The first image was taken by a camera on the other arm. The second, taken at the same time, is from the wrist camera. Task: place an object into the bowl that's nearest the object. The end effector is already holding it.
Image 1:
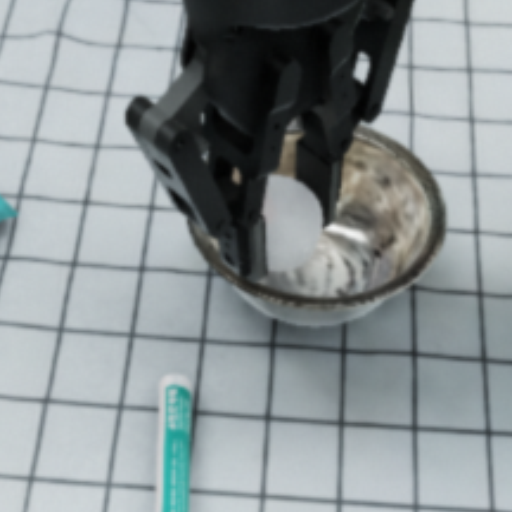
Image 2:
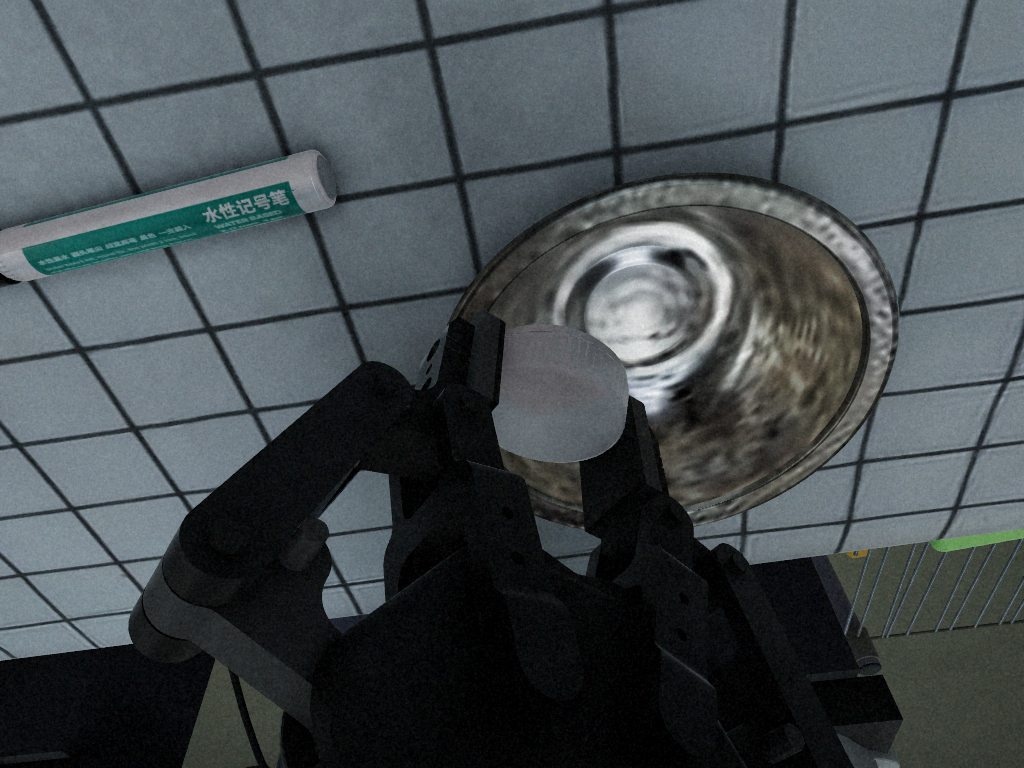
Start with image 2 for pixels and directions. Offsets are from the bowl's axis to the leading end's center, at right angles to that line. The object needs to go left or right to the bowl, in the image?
Right
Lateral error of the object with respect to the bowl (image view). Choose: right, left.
Left
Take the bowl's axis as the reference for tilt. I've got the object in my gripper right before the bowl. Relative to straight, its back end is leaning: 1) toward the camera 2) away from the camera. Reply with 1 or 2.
2
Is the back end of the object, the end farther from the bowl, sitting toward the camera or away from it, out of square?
Away from it
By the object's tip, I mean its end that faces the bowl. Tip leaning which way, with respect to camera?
Toward the camera.
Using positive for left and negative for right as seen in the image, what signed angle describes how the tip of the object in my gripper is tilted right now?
-15°
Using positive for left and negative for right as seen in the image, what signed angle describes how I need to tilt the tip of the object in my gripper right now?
15°
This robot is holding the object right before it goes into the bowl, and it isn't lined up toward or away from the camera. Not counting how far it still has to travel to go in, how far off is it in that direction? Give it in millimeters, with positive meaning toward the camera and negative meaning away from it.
+23.1 mm
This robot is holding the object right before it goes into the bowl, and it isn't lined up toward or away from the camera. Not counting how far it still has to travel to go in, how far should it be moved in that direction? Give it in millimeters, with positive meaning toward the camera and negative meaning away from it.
-23.1 mm
